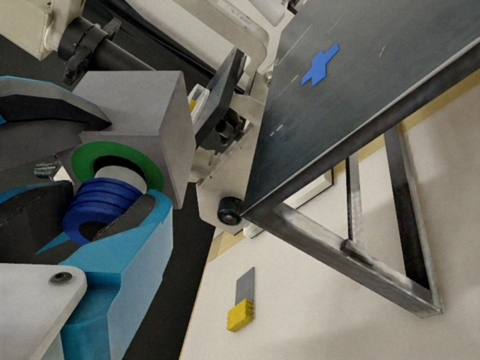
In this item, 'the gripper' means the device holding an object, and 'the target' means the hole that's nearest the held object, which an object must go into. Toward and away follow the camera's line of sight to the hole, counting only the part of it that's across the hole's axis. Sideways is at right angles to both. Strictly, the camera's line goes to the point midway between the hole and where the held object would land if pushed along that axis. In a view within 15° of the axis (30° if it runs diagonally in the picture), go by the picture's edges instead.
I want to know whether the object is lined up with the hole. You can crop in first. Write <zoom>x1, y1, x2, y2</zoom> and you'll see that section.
<zoom>60, 110, 190, 240</zoom>
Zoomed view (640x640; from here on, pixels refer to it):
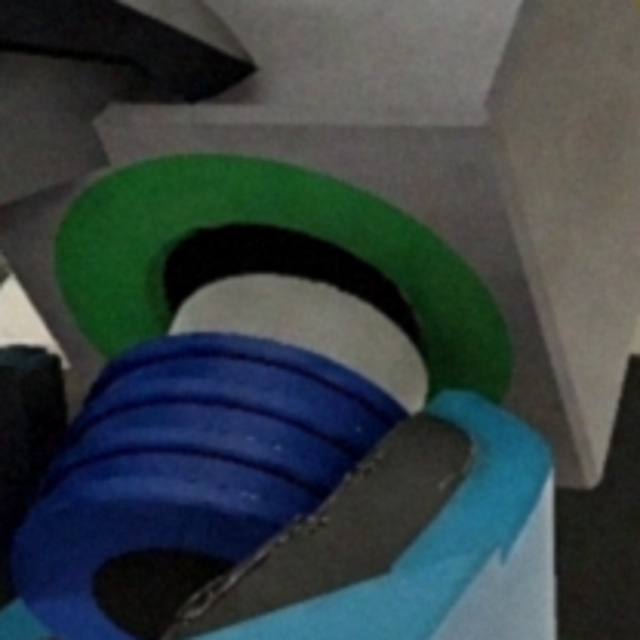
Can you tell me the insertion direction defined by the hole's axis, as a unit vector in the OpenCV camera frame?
[0.05, -0.74, 0.67]
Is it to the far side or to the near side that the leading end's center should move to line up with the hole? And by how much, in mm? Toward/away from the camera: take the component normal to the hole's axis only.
1.6 mm to the near side
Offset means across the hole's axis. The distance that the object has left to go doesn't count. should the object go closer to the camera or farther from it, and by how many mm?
closer to the camera, 1.6 mm
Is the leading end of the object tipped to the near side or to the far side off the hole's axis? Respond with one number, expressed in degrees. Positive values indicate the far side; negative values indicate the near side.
1
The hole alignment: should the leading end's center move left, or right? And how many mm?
3.5 mm left
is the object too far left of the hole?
no
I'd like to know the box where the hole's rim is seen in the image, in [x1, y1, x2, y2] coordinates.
[149, 225, 422, 407]
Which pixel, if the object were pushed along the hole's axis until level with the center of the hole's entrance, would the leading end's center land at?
(311, 339)
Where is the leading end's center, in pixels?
(304, 357)
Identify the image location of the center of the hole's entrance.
(287, 322)
